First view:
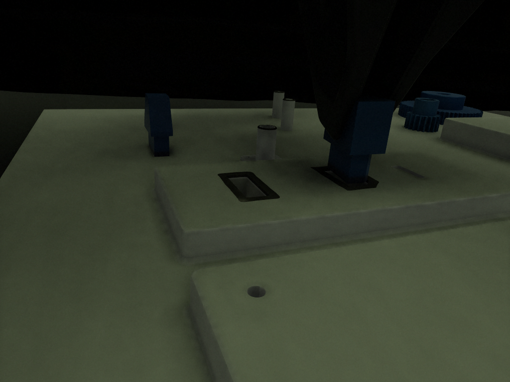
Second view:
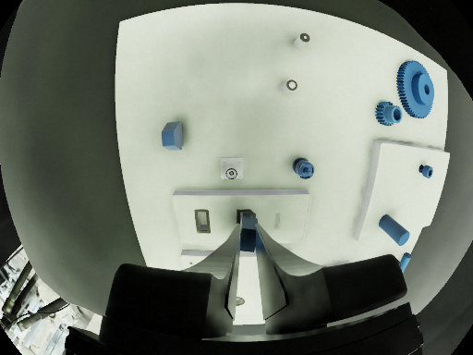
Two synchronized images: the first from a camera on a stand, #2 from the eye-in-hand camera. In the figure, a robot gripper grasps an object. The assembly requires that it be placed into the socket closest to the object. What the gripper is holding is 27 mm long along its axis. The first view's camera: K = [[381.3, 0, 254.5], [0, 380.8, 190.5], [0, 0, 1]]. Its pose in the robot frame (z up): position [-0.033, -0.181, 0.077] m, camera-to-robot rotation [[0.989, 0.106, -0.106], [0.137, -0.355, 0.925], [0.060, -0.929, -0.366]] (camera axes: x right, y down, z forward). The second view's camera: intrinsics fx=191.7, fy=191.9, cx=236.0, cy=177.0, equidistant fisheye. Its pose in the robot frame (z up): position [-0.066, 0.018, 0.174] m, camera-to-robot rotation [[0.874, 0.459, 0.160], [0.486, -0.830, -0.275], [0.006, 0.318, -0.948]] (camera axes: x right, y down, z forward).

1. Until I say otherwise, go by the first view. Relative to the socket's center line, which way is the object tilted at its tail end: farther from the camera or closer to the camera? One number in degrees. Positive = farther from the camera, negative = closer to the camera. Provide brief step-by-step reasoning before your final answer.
Leading end at [347, 174]
20 mm back along its center line: [356, 117]
If it were straight, that would be at [356, 117]
The difference has a component of 0.1 px closer to the camera
At about 0.5 px/mm, that's 0.1 / 0.5 = 0.2 mm
Its tail end leans asin(0.2 / 20) = 1° that way, so its leading end points farther from the camera
So: -1
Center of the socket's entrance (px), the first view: [347, 176]
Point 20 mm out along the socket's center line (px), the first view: [356, 118]
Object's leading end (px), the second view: [246, 221]
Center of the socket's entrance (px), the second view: [246, 221]
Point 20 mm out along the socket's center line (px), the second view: [247, 235]
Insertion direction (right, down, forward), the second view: [-0.01, -0.32, 0.95]
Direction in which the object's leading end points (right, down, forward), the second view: [0.00, -0.32, 0.95]
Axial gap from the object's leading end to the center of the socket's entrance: 0.5 mm
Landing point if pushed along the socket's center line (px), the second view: [246, 221]
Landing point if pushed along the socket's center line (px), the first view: [347, 176]
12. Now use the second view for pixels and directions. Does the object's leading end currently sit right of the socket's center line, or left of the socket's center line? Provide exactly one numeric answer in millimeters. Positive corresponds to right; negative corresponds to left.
+0.3
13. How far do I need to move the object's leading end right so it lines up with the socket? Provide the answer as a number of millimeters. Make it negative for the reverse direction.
-0.3
